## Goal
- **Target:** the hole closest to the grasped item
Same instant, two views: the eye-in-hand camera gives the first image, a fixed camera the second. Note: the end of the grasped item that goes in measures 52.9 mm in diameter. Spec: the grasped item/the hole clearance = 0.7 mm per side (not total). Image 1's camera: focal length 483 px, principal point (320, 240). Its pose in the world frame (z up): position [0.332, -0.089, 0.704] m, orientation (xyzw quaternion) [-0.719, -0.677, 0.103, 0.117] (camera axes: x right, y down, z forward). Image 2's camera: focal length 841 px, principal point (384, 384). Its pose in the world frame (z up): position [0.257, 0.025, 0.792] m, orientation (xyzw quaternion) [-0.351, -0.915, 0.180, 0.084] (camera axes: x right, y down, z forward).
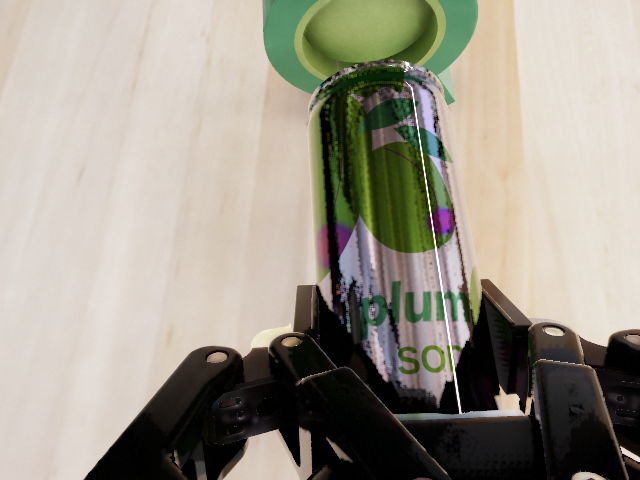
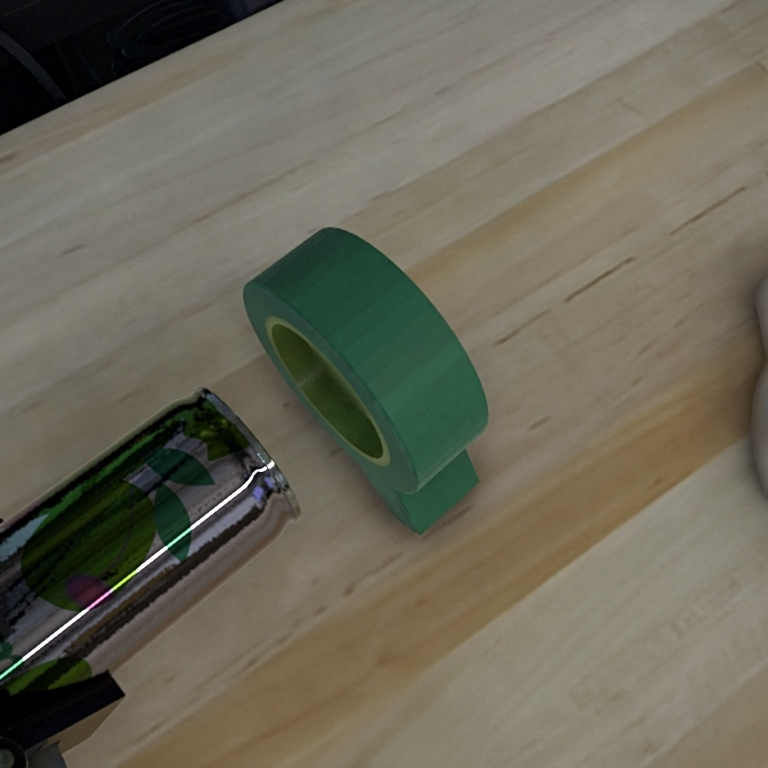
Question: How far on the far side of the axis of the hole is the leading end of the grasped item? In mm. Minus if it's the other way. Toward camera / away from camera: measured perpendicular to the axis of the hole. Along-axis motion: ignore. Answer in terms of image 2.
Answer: 0.0

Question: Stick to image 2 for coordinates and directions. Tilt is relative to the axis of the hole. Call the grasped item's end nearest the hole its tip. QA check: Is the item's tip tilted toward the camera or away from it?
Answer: The tip is tilted 3° away from the camera.

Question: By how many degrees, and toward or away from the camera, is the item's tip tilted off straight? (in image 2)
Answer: 3 degrees, away from the camera.

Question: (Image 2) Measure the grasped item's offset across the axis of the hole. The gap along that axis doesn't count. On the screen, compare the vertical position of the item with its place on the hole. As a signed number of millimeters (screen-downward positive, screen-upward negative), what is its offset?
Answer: -0.7 mm

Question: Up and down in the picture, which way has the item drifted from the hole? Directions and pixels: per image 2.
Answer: Up
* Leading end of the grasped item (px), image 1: (375, 106)
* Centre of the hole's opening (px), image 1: (369, 40)
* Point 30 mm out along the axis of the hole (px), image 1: (376, 105)
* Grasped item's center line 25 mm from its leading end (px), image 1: (381, 163)
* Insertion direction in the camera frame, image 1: [-0.06, -0.95, 0.31]
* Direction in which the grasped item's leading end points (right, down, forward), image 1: [-0.06, -0.93, 0.36]
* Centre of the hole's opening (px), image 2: (326, 392)
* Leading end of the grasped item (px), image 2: (249, 452)
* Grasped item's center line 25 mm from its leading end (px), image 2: (183, 503)
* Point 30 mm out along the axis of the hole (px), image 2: (252, 452)
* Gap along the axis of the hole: 30.8 mm
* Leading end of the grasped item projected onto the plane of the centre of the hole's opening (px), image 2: (324, 391)
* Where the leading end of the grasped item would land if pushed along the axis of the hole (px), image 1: (367, 40)
